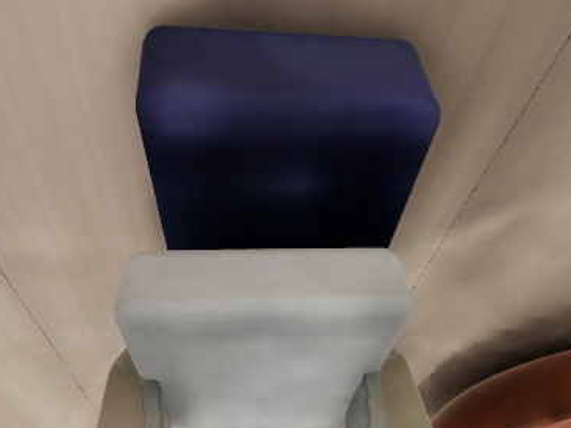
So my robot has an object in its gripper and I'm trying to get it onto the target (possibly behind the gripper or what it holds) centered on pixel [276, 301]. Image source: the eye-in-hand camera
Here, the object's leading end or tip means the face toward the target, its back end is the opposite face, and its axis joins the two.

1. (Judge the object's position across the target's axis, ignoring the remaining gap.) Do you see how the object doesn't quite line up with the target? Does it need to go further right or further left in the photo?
It needs to go further right.
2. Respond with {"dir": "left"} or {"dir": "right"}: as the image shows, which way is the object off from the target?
{"dir": "left"}
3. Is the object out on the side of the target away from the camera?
Yes
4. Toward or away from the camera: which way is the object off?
Away from the camera
